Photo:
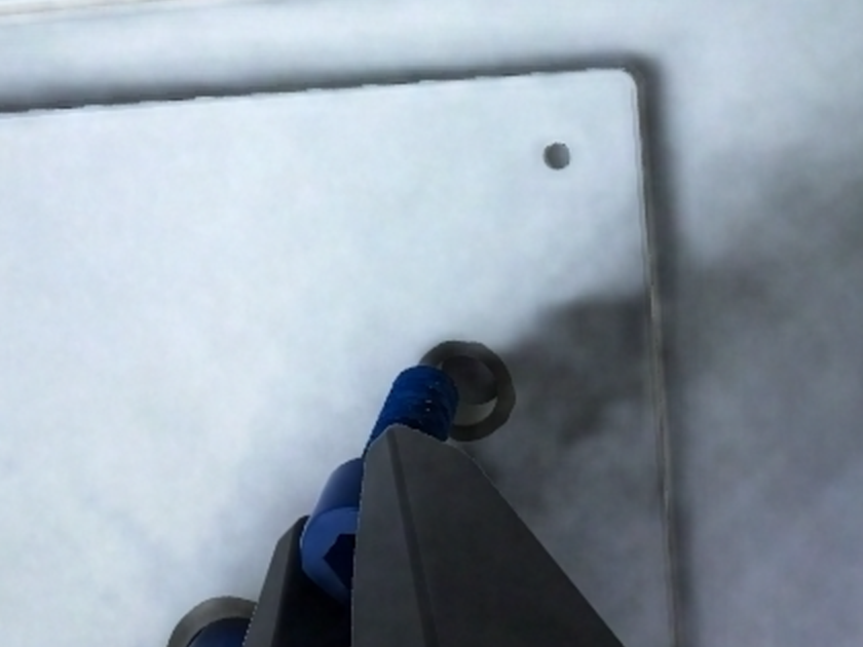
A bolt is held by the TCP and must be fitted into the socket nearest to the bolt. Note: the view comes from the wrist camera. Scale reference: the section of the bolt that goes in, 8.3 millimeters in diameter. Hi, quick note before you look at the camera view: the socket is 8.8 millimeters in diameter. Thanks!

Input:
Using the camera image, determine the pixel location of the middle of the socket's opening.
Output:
(462, 390)

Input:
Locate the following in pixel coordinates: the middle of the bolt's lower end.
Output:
(426, 392)

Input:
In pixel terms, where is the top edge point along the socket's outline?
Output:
(462, 355)

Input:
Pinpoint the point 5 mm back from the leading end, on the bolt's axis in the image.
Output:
(417, 416)

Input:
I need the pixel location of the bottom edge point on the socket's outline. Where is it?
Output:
(462, 426)

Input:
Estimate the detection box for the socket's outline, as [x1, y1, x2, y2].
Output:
[428, 356, 497, 425]

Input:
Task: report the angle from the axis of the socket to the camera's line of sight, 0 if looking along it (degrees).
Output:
16.9°

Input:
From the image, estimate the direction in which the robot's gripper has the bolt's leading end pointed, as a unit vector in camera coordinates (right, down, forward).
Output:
[0.21, -0.30, 0.93]

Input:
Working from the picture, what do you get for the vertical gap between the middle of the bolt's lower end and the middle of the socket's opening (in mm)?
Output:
4.1 mm

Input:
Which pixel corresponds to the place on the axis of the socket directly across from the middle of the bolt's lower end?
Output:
(457, 399)

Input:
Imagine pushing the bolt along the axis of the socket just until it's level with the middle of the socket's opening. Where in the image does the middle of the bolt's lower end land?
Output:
(432, 384)

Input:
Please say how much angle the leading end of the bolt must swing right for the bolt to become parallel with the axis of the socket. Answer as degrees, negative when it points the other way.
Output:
-1.9

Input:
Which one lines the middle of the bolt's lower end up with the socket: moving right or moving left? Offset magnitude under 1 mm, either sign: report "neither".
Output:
right

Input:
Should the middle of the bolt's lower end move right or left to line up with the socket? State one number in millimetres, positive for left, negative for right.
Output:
-3.9

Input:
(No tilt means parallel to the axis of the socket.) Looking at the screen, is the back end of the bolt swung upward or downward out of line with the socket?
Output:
downward
